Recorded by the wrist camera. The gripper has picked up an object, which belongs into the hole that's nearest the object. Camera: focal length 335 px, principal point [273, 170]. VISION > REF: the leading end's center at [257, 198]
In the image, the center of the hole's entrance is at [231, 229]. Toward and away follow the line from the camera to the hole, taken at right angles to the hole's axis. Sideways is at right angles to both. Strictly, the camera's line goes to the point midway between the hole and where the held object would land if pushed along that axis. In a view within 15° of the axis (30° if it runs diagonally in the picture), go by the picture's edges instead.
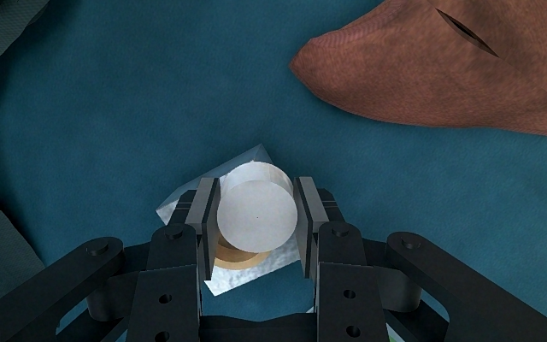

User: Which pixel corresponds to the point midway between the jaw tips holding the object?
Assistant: [257, 205]
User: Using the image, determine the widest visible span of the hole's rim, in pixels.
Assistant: 74 px
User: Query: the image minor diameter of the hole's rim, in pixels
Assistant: 65 px
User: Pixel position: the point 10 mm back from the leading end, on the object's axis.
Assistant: [257, 208]
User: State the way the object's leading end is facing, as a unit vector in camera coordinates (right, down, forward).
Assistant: [-0.04, -0.31, 0.95]
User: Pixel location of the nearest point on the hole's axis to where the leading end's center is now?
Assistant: [229, 232]
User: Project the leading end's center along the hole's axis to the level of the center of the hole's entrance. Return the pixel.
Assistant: [258, 196]
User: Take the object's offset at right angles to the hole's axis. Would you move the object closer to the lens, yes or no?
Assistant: No
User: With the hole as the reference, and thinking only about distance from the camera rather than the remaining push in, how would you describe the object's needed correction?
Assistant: Further from the camera
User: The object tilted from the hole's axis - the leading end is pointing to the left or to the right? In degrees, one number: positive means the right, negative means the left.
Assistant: -7
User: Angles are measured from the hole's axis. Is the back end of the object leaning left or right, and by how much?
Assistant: Right, 7°
